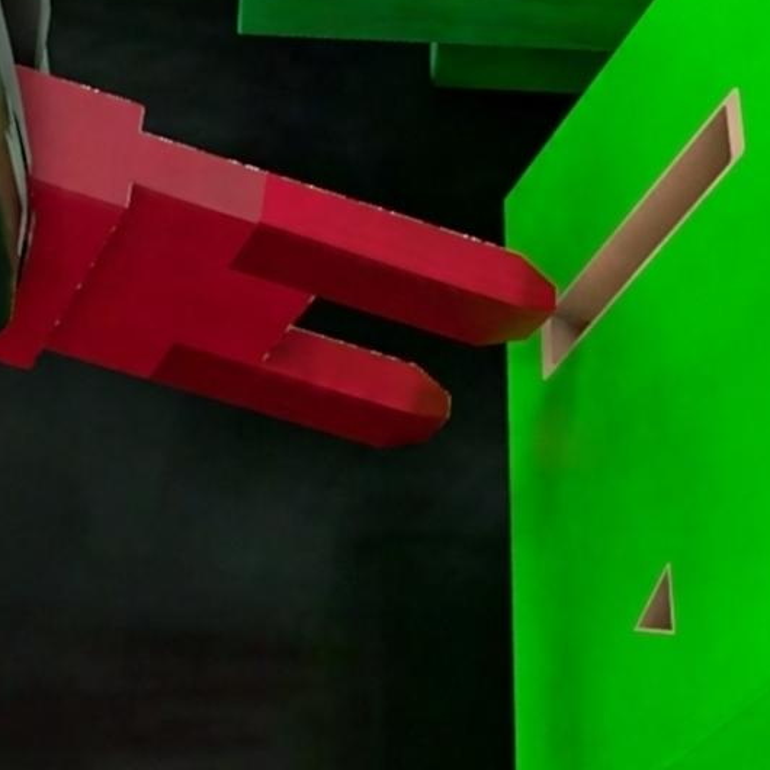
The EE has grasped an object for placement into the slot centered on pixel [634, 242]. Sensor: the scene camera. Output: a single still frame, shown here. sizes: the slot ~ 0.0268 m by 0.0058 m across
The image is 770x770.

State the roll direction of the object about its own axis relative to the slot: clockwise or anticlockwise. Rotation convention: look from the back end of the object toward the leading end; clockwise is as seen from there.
Clockwise

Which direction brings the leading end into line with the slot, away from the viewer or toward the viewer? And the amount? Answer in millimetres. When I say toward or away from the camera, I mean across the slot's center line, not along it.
Toward, 13 mm

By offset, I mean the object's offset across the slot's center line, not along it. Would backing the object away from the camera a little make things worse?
Yes
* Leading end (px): (488, 368)
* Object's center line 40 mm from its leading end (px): (37, 229)
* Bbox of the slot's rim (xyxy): [550, 102, 732, 368]
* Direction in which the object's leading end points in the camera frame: [0.94, 0.27, 0.18]
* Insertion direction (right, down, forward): [0.95, 0.25, 0.18]
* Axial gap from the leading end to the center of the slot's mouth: 3 mm
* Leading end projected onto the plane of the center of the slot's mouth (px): (522, 378)
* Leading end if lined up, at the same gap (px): (598, 231)
